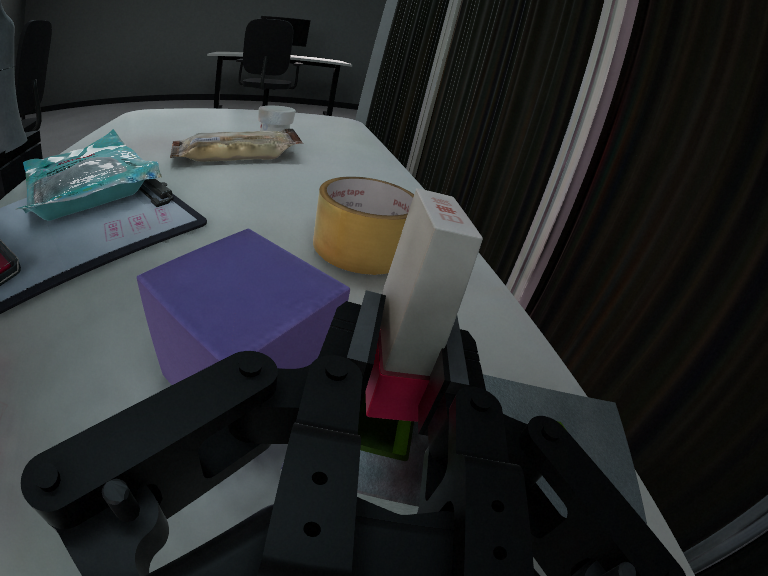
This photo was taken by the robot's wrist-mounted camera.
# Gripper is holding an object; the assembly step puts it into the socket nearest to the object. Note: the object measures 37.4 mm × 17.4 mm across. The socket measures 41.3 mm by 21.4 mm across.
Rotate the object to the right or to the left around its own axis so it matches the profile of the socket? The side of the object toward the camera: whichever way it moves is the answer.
left

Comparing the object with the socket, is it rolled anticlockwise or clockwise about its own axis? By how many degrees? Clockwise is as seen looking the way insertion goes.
anticlockwise, 12 degrees

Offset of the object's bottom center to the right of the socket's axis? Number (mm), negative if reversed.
-1.8

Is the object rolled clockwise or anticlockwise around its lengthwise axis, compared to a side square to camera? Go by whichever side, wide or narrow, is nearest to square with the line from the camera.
anticlockwise

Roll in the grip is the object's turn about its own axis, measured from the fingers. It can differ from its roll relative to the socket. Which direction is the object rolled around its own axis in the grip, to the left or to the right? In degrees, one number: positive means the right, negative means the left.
8

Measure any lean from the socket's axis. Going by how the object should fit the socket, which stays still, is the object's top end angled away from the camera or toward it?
The top end is angled 5 degrees away from the camera.

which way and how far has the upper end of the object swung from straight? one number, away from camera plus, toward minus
+5°

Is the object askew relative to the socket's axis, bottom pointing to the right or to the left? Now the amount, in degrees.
left, 1 degree

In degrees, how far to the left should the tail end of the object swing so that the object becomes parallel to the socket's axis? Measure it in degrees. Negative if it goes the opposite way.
1

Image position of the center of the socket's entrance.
(385, 403)

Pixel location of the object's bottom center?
(389, 378)

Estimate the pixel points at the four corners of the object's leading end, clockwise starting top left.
(364, 341), (407, 347), (419, 422), (366, 417)

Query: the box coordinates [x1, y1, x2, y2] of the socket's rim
[345, 359, 418, 456]

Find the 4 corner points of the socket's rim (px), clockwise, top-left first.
(369, 359), (418, 372), (405, 456), (345, 440)

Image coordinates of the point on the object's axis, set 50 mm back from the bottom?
(432, 252)

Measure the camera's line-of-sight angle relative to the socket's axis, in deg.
38 degrees

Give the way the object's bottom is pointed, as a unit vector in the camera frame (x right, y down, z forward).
[-0.23, 0.83, 0.50]

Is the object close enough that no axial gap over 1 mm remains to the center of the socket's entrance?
no

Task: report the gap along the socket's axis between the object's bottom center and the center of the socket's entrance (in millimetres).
15.0 mm

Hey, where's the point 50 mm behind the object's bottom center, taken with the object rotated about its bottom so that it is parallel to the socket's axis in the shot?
(427, 257)

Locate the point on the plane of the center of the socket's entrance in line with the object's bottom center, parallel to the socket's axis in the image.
(381, 403)

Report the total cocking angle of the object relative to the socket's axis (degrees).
5 degrees
